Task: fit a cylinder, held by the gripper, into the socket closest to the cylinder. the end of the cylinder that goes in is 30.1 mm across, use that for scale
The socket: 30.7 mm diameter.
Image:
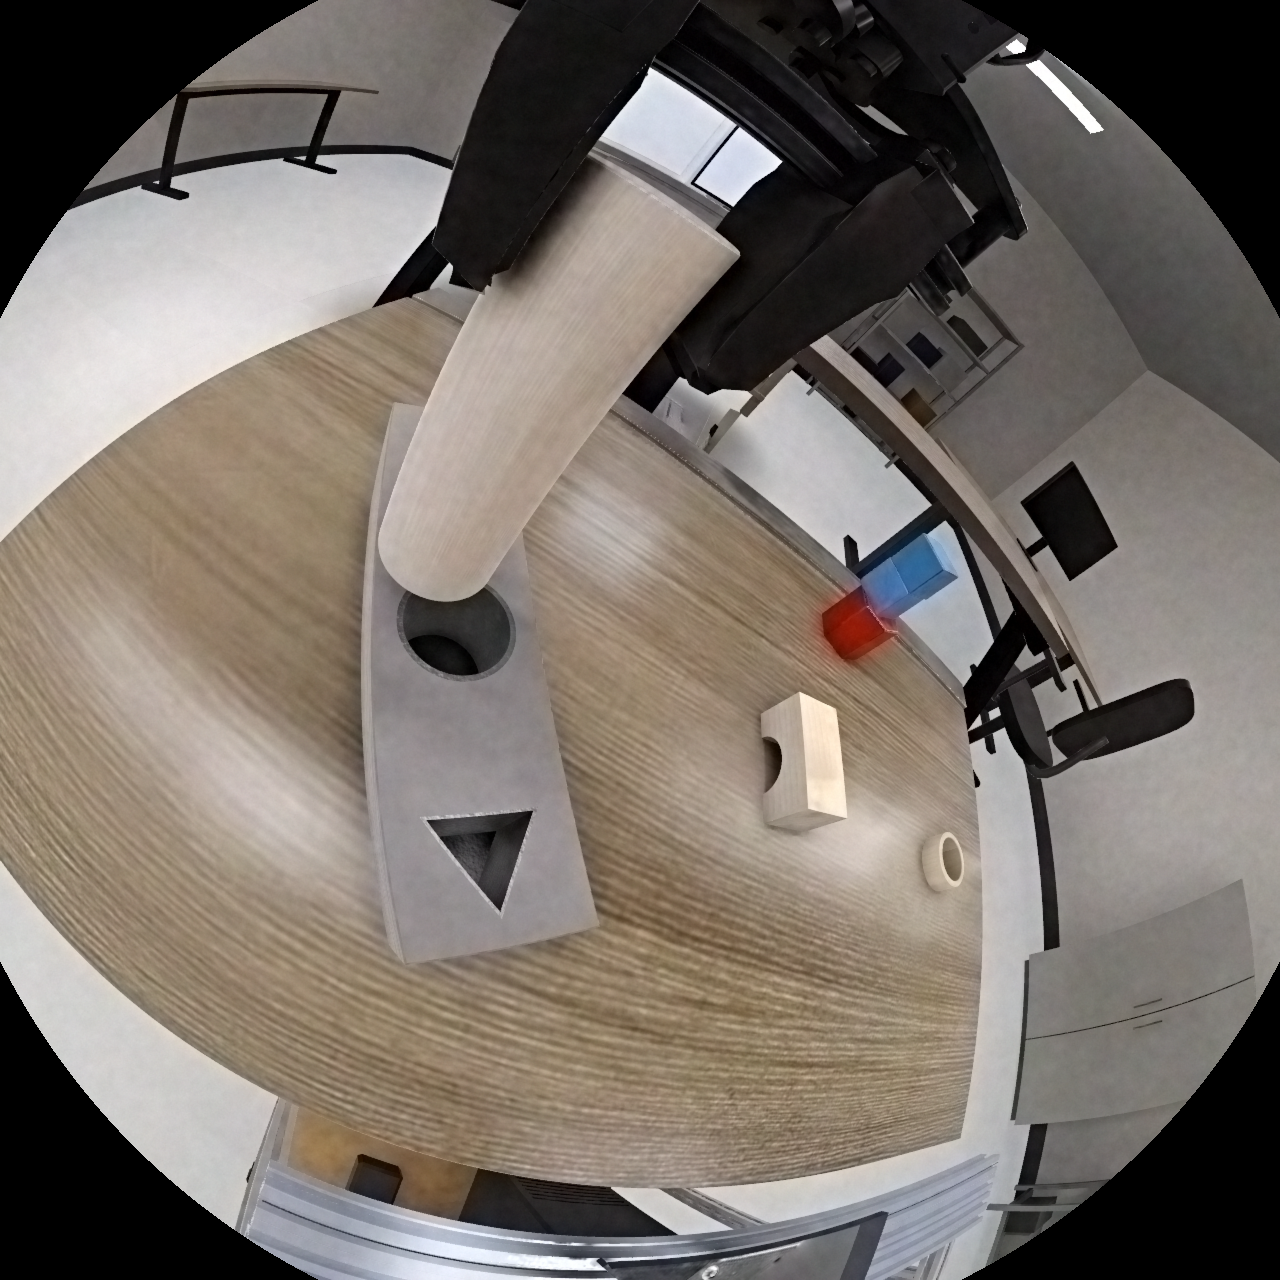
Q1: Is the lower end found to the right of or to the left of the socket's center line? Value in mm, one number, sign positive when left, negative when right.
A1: 12.0
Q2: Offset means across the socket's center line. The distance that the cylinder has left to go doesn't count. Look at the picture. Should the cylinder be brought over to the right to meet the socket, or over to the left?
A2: right
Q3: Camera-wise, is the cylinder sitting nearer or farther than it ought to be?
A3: farther
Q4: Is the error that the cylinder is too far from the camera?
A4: Yes
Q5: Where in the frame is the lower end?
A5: [436, 550]
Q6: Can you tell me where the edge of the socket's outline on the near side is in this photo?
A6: [442, 671]
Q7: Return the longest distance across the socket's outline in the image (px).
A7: 111 px
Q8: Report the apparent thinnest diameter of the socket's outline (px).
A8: 94 px
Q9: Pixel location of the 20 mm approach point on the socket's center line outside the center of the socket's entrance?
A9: [477, 580]
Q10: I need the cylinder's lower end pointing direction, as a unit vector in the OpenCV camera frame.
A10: [-0.58, 0.46, 0.67]
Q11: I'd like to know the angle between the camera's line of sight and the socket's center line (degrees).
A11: 34°
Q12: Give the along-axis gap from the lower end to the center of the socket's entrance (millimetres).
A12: 19.6 mm
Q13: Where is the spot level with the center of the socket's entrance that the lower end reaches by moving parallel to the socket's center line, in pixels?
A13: [421, 595]
